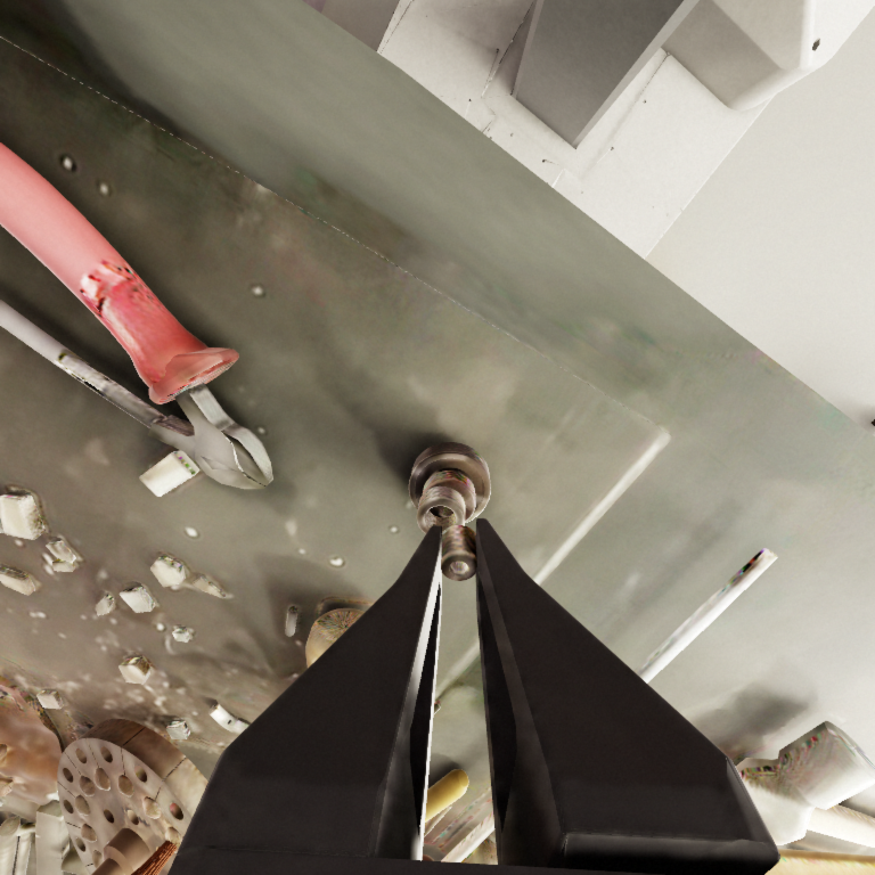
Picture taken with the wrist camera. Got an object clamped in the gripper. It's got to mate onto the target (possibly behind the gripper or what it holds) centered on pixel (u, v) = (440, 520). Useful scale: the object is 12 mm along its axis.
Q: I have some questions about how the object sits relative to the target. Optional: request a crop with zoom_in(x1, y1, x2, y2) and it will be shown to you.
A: zoom_in(400, 460, 540, 600)
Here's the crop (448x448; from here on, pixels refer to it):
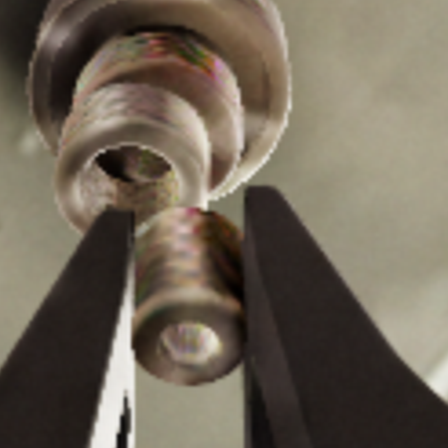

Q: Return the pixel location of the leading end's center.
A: (188, 246)

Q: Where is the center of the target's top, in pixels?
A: (130, 191)

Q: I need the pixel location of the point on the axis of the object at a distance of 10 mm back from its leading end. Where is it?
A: (189, 325)

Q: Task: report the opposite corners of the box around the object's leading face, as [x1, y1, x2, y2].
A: [130, 201, 246, 289]

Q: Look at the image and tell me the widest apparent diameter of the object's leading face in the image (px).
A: 117

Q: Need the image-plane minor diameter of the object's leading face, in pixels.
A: 88

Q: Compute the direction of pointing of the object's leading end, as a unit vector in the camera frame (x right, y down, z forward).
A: [0.04, -0.48, 0.88]

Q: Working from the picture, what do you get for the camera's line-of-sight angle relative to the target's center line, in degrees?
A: 34.1

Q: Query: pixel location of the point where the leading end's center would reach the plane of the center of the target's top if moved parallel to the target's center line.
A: (188, 209)

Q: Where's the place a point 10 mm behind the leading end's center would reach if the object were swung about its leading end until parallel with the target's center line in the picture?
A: (187, 315)

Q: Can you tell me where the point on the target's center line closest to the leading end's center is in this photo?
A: (127, 228)

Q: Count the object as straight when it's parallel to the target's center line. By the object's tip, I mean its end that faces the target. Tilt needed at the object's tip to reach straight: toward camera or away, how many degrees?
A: Away, 6.8°

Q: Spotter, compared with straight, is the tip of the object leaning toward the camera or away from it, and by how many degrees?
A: Toward the camera, 6.8°

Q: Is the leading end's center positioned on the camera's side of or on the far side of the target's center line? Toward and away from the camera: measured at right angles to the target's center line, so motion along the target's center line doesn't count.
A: far side

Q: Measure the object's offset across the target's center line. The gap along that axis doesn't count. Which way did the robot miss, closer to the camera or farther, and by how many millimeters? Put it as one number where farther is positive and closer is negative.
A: +1.7 mm

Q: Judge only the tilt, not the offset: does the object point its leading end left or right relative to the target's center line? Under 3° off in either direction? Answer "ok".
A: ok

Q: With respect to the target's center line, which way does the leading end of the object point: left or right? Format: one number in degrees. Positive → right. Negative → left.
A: -1.3
